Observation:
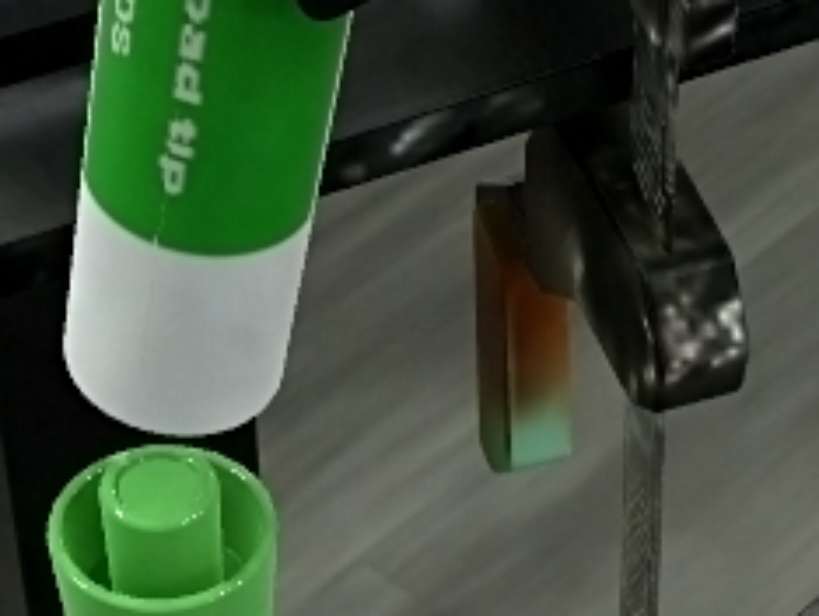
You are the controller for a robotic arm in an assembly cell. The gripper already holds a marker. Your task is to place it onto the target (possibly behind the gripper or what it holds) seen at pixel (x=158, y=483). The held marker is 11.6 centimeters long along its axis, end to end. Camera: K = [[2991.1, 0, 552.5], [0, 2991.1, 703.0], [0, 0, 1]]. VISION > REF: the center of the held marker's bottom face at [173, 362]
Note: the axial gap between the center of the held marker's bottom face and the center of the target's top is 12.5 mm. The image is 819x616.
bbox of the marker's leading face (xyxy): [62, 286, 281, 441]
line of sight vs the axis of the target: 44°
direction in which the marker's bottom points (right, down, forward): [-0.20, 0.63, 0.75]
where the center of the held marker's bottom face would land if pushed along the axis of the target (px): [181, 474]
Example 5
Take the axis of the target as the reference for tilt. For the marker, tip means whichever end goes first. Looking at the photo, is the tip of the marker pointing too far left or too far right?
It's pointing too far left.
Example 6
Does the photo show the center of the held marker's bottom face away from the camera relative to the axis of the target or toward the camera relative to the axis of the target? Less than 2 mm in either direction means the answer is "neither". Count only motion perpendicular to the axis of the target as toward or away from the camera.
neither
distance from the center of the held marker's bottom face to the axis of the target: 2 mm
